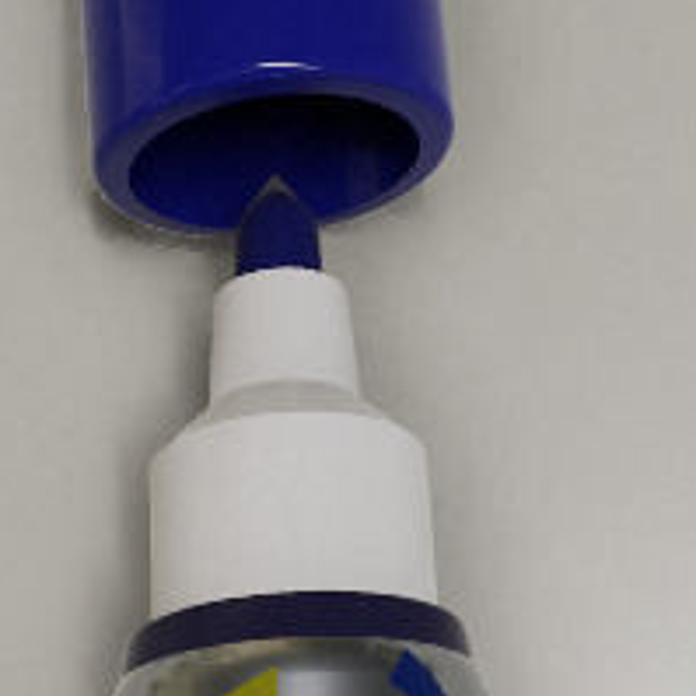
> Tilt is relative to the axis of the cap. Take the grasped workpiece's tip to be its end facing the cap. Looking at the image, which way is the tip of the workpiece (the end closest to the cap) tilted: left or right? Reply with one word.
right
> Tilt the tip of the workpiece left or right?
Left
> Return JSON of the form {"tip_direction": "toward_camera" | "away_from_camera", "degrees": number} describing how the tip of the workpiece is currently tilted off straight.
{"tip_direction": "away_from_camera", "degrees": 7}
